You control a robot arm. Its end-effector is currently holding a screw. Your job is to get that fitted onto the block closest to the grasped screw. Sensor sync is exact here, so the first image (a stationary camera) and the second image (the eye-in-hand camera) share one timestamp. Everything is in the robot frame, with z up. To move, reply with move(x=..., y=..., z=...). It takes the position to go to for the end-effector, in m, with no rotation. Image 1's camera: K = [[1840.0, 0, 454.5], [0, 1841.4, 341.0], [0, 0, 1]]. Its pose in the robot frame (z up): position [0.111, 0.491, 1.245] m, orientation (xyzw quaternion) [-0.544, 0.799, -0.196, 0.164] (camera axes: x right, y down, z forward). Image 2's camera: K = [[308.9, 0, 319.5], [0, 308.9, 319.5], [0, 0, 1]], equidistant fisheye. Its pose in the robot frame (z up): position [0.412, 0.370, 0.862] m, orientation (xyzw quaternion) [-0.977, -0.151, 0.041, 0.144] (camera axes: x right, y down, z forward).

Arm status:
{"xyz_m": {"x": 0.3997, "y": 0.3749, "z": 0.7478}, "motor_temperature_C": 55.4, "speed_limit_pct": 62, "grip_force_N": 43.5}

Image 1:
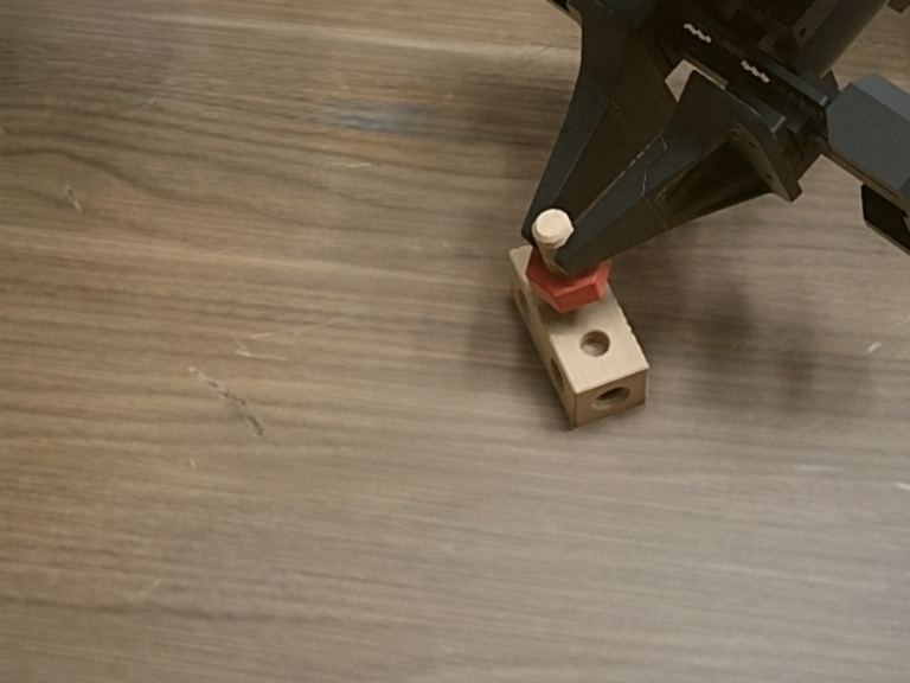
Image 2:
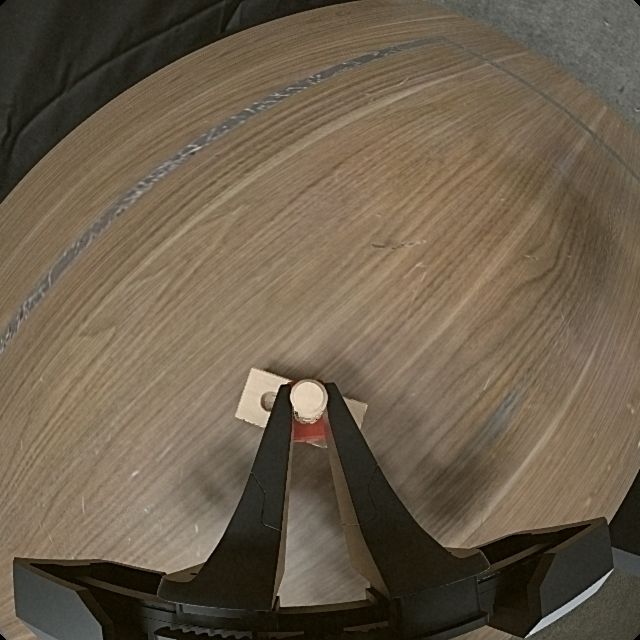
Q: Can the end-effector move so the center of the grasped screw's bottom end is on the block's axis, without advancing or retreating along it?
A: move(x=0.3954, y=0.3746, z=0.7478)
